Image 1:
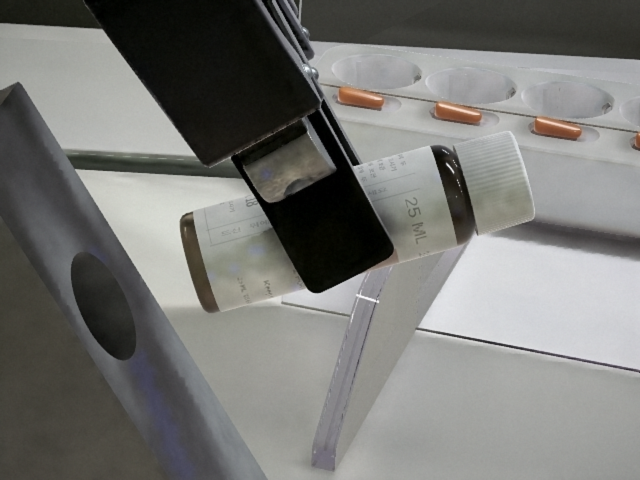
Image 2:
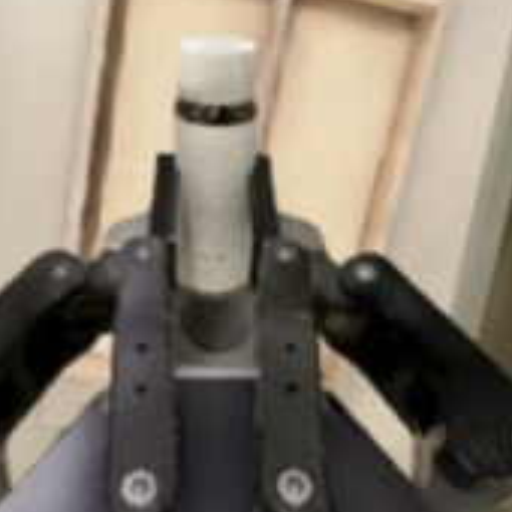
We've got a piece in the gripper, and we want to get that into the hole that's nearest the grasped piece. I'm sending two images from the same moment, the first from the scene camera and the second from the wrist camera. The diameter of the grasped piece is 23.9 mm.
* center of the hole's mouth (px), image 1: [104, 305]
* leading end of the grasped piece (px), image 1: [191, 265]
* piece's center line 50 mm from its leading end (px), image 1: [404, 207]
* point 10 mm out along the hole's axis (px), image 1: [141, 288]
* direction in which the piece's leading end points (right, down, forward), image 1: [-0.96, 0.27, 0.02]
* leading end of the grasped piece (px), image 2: [212, 280]
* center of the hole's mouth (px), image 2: [215, 322]
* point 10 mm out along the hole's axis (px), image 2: [221, 306]
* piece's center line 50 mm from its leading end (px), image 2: [215, 141]
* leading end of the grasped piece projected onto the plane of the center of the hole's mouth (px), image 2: [200, 315]
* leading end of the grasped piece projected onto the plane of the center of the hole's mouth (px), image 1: [113, 301]

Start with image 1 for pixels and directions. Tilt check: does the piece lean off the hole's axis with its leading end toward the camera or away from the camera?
toward

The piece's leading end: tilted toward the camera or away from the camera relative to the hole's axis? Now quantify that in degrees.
toward, 16°

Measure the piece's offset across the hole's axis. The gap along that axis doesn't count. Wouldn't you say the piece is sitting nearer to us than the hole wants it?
No

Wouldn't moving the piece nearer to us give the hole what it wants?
Yes

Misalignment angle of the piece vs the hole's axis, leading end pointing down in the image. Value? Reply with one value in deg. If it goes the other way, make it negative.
-9

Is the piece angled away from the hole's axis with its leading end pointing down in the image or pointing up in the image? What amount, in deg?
up, 9°

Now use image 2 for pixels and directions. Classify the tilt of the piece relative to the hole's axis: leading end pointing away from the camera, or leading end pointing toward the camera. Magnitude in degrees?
toward, 10°

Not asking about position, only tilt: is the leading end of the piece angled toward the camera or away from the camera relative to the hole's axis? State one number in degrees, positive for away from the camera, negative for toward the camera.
-10
